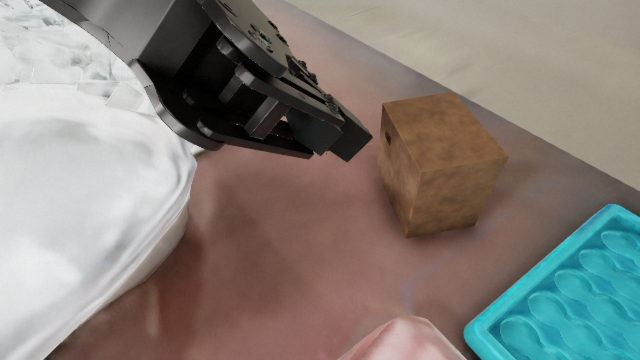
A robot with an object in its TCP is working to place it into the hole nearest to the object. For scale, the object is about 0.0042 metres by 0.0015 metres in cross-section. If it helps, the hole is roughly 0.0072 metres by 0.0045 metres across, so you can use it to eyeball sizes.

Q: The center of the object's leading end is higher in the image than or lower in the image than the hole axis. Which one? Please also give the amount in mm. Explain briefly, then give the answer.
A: Leading end at (371, 140), hole at (387, 137)
Gap along the axis ≈ 7.5 mm
Pushed straight in, it lands at (388, 137)
Its miss has a component of 0.3 px toward the bottom of the picture
Scale that way ≈ 2.27 px/mm
Offset = 0.3 / 2.27 = 0.1 mm
Answer: Lower, 0.1 mm
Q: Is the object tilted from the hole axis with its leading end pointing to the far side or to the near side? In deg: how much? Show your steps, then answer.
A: If it were straight, the object would be seen about 76° from end-on
It's seen about 71° from end-on
Its tail end leans 76 - 71 = 5° to the near side, so its leading end points to the far side
Answer: Far side, 5 deg
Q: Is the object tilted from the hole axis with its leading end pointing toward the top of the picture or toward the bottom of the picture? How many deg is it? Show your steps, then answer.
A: Leading end at (371, 140)
10 mm back along its center line: (350, 144)
If it were straight, that would be at (349, 144)
The difference has a component of 0.6 px toward the bottom of the picture
At about 2.3 px/mm, that's 0.6 / 2.3 = 0.3 mm
Its tail end leans asin(0.3 / 10) = 2° that way, so its leading end points toward the top of the picture
Answer: Up, 2 deg
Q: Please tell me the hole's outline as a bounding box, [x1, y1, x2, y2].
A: [385, 128, 390, 146]
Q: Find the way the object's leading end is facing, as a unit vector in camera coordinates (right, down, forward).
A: [0.97, -0.20, 0.15]
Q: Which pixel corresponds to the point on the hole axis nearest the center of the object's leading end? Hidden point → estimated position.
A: (371, 140)
